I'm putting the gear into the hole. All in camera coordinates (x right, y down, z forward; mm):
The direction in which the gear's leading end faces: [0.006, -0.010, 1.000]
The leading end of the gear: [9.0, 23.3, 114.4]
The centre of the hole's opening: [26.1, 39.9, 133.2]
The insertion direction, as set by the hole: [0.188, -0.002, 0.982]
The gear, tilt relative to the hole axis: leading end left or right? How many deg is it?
Left, 10°
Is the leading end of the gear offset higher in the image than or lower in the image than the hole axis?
Higher
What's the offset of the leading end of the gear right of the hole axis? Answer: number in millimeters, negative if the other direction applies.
-13.2
